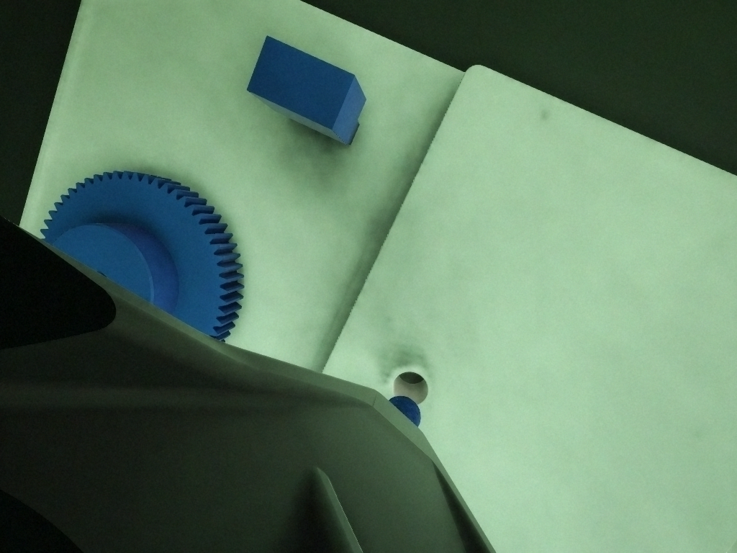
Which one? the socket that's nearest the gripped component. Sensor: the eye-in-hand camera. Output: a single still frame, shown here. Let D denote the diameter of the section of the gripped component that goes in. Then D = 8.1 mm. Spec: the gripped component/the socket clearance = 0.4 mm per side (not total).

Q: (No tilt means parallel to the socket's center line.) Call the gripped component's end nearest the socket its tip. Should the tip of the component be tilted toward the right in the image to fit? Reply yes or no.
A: no

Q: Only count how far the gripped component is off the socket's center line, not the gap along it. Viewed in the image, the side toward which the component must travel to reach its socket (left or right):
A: Right

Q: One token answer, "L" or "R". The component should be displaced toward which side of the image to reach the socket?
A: R

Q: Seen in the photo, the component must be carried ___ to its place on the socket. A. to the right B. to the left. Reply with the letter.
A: A

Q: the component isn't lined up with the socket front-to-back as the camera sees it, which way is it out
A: forward, toward the camera

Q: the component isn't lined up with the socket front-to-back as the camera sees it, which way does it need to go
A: back, away from the camera

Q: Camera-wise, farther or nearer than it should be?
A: Nearer

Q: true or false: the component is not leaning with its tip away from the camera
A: false

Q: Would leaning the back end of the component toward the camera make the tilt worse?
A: Yes

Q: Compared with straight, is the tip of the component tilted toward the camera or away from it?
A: The tip is tilted 9° away from the camera.
